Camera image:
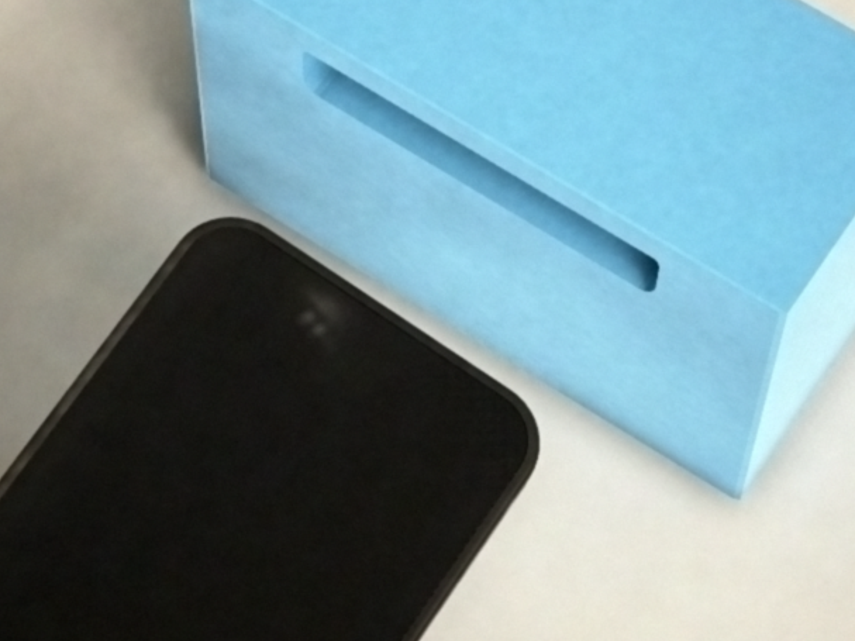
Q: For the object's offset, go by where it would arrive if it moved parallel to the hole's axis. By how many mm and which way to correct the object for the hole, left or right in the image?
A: 2.2 mm left

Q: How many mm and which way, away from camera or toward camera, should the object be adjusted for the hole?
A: 7.9 mm away from the camera.

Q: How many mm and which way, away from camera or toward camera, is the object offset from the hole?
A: 7.9 mm toward the camera.

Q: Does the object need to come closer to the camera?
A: No.

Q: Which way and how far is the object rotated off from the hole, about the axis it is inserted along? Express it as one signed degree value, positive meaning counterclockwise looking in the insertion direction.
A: -8°
